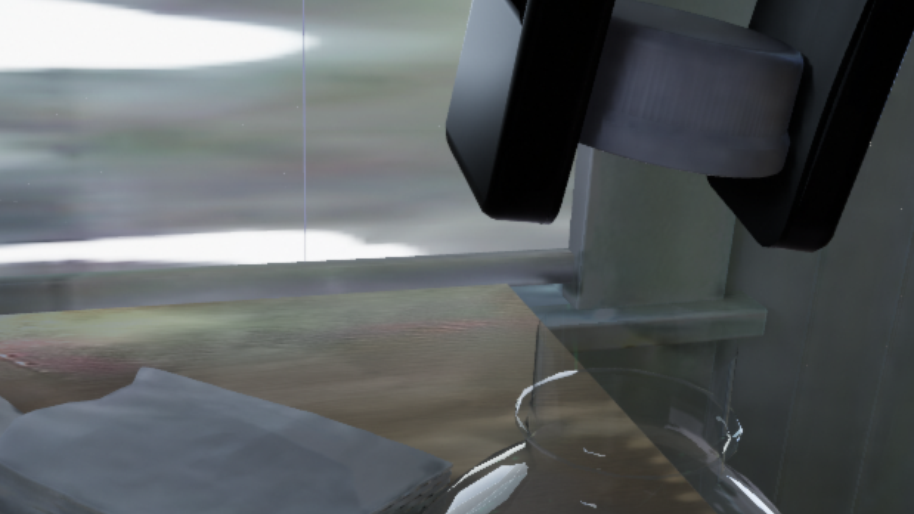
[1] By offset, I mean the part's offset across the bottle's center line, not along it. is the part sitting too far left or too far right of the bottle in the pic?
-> too far left
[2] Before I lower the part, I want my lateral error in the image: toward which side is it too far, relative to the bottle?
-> The left.
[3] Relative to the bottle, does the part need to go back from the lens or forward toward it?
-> Back from the lens, 2.0 mm.
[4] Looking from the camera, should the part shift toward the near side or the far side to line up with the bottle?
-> Far side
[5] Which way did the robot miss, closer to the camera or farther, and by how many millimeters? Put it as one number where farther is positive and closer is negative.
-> -2.0 mm
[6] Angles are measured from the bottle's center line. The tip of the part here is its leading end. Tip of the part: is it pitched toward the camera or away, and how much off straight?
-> Toward, 2°
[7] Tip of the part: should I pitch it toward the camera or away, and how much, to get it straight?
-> Away, 2°
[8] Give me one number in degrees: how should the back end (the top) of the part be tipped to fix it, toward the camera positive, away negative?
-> +2°
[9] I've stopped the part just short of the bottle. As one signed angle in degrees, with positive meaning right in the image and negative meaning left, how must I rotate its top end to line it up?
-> -7°
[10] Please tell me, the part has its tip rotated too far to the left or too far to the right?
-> Too far to the left.
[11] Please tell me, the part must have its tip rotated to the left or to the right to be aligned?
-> To the right.
